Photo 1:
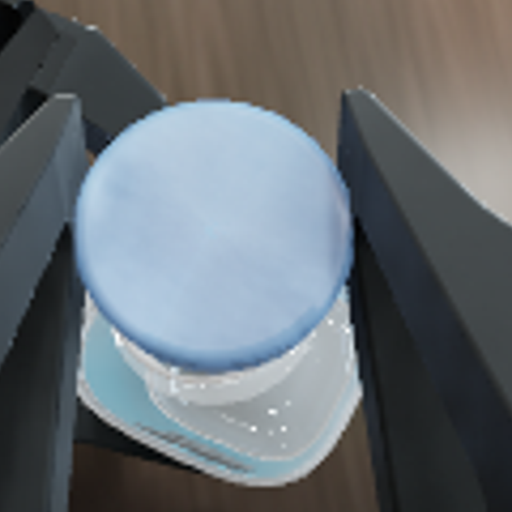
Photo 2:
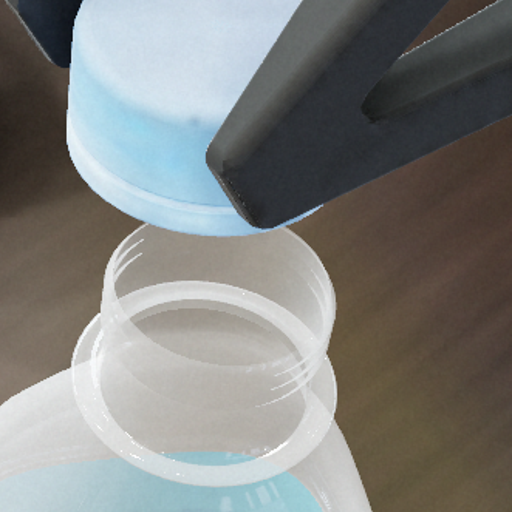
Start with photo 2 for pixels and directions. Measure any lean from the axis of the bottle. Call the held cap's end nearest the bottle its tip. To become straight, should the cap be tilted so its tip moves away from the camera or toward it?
It should be tilted so its tip moves away from the camera.

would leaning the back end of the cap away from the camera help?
no

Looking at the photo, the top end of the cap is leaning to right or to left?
left

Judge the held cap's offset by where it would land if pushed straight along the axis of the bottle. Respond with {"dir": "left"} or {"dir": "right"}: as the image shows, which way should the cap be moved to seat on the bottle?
{"dir": "right"}

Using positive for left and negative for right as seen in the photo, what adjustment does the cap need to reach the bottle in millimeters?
-4.6 mm

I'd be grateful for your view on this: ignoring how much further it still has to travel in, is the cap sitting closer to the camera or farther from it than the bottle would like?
farther

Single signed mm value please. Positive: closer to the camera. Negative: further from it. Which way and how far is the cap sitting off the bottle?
-0.8

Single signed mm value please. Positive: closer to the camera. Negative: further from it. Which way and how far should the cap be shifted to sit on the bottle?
0.8
